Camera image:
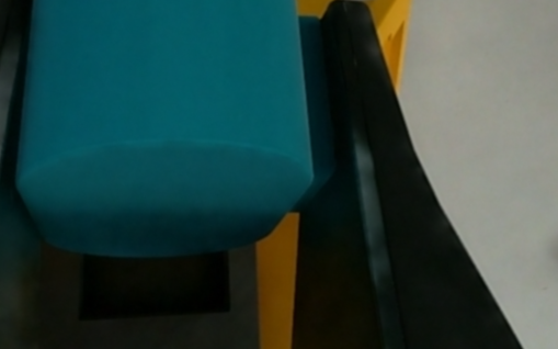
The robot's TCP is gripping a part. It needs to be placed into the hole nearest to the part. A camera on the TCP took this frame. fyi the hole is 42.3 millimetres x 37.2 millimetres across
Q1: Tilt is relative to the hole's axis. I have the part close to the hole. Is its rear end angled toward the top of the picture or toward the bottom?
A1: Top
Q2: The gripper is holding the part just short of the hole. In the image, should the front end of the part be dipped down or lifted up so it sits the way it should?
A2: up
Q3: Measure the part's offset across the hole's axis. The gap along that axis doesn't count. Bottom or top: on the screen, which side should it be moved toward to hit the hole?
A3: bottom
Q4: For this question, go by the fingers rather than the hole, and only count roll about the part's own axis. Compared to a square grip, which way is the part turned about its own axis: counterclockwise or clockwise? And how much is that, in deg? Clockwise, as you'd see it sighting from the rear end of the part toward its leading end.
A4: Counterclockwise, 1°
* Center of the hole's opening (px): (155, 248)
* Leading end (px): (157, 177)
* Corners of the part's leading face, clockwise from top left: (121, 104), (193, 104), (196, 256), (116, 258)
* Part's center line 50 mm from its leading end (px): (170, 67)
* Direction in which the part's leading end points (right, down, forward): [-0.17, 0.44, 0.88]
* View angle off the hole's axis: 1°
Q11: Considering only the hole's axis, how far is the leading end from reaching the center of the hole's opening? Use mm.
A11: Can't tell exactly when looking along the axis: about 57 to 79 mm. A look from the side would settle it.
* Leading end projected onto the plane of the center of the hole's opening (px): (153, 201)
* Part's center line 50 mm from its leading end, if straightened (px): (164, 135)
